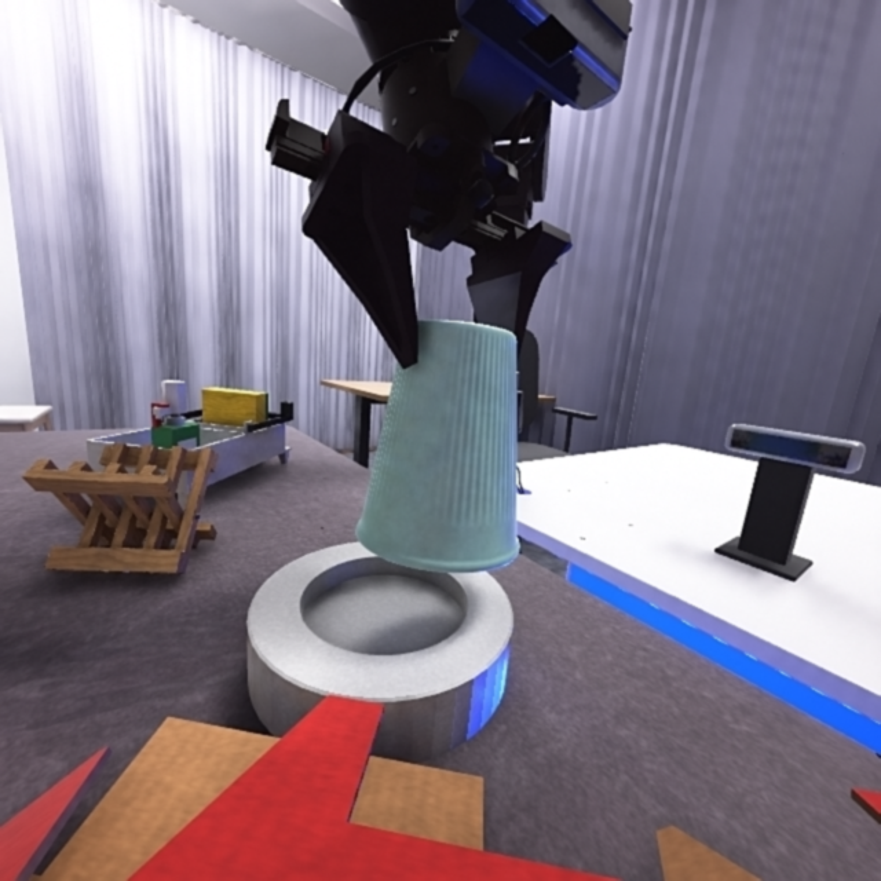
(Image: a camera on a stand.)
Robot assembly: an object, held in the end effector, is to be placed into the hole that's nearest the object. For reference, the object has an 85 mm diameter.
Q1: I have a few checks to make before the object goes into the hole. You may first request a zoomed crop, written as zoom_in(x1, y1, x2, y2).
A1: zoom_in(240, 180, 710, 650)
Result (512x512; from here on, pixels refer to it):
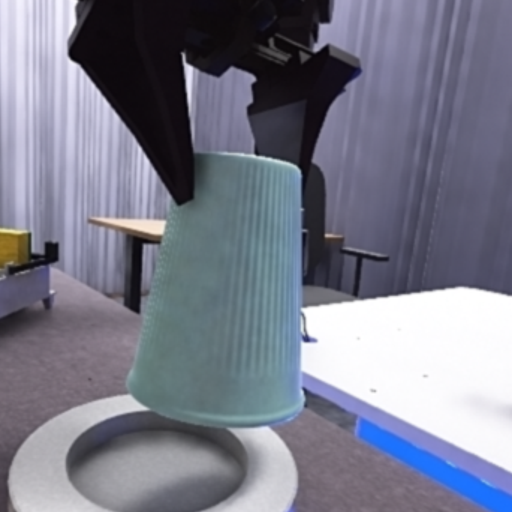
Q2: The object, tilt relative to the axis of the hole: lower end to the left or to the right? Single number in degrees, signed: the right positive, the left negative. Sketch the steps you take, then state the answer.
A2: Lower end at [215, 388]
50 mm back along its center line: [227, 286]
If it were straight, that would be at [224, 287]
The difference has a component of 3.2 px to the right
At about 2.14 px/mm, that's 3.2 / 2.14 = 1.5 mm
Its tail end leans asin(1.5 / 50) = 2° that way, so its lower end points to the left
Answer: -2
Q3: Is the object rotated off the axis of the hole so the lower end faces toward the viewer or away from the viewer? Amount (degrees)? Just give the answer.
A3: 4° toward
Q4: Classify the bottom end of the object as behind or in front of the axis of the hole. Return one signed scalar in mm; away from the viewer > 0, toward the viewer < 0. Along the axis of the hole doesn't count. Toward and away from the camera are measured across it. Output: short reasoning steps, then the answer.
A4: Lower end at [215, 388], hole at [159, 453]
Gap along the axis ≈ 33.5 mm
Pushed straight in, it lands at [210, 451]
Its miss has a component of 5.1 px away from the viewer
Scale that way ≈ 1.17 px/mm
Offset = 5.1 / 1.17 = 4.4 mm
Answer: +4.4
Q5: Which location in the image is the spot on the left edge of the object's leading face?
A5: [127, 380]
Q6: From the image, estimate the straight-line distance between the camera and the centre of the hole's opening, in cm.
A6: 23.2 cm
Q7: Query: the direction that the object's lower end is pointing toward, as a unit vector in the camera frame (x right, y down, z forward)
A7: [-0.11, 0.99, 0.12]
